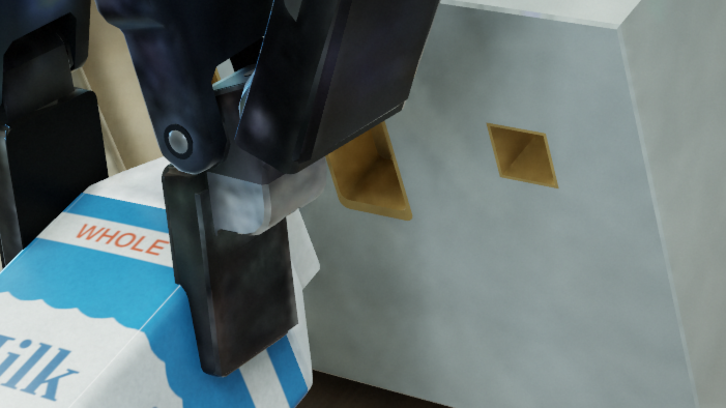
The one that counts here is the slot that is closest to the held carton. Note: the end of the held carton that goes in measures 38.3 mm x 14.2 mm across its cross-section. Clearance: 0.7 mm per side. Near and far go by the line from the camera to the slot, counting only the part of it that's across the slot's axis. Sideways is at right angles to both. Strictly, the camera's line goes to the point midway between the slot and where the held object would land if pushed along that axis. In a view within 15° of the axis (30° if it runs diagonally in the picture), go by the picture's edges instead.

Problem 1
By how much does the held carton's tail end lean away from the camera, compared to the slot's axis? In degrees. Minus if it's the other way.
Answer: 1
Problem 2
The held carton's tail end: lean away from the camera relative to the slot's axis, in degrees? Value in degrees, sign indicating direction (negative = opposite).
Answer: 1
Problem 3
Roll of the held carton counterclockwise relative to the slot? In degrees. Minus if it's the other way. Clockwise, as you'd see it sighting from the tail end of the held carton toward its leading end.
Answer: 2
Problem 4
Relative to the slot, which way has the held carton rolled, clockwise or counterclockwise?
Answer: Counterclockwise
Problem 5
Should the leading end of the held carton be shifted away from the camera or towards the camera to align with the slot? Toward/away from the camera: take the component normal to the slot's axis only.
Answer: Towards
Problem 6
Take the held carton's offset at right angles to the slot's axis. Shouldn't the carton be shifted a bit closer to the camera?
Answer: Yes
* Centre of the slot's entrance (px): (349, 122)
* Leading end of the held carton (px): (288, 189)
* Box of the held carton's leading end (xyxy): [250, 108, 324, 267]
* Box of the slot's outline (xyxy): [289, 30, 407, 212]
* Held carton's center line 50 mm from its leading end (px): (123, 370)
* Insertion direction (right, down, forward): [0.54, -0.60, 0.59]
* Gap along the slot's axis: 18.8 mm
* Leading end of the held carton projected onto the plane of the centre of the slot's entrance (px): (344, 129)
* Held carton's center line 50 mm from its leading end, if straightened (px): (124, 367)
